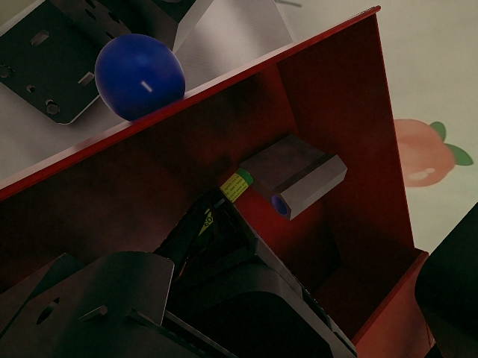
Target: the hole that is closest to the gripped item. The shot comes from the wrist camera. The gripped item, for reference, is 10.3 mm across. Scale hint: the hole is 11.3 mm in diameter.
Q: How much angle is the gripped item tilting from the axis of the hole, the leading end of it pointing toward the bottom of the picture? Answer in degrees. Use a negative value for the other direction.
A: -12.8
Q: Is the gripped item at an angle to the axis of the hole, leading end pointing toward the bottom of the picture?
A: no
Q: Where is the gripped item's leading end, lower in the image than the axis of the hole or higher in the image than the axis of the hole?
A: higher
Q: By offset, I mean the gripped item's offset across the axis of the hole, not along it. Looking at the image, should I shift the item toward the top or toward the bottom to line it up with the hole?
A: Shift it toward the bottom of the image.
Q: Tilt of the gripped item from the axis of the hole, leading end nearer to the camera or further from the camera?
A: nearer
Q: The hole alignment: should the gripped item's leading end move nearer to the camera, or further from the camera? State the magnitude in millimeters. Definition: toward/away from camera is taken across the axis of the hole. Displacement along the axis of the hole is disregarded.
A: 3.3 mm nearer
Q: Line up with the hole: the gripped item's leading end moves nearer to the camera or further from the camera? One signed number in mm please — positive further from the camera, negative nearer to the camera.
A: -3.3
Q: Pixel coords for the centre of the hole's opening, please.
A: (279, 205)
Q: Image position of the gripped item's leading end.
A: (248, 173)
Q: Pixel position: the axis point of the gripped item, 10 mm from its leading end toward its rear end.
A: (235, 186)
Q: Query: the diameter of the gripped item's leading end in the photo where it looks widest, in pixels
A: 19
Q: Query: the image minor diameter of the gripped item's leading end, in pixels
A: 5
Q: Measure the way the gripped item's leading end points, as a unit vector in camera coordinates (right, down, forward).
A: [0.68, -0.69, 0.22]
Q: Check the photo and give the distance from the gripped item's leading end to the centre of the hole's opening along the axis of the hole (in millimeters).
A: 3.1
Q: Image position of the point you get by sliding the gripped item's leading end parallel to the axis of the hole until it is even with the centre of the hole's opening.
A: (252, 170)
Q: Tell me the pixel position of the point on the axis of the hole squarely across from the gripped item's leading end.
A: (274, 208)
